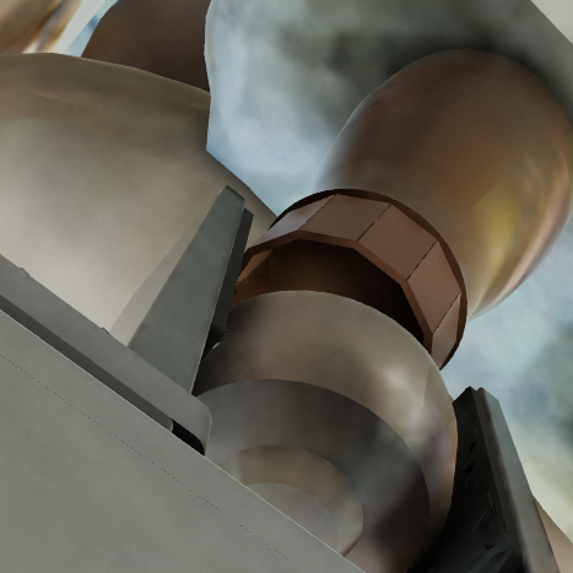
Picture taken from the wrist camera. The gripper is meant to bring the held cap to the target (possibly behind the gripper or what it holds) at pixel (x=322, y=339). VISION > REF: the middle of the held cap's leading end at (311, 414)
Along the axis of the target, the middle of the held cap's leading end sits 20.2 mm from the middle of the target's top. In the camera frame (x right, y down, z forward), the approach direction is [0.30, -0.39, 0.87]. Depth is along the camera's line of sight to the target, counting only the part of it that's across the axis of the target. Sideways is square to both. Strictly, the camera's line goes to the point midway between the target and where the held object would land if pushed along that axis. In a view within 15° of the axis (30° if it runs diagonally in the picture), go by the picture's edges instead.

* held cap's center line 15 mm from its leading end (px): (292, 478)
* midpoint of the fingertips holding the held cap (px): (320, 351)
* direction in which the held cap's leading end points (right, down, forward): [0.11, -0.48, 0.87]
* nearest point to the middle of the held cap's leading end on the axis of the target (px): (273, 399)
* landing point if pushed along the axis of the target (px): (357, 353)

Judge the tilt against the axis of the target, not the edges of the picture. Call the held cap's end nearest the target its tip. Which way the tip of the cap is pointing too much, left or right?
It points too much to the left.

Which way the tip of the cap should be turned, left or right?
It should be turned to the right.

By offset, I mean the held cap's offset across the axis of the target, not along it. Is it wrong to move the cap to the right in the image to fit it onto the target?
Yes

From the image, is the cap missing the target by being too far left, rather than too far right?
No
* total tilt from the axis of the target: 12°
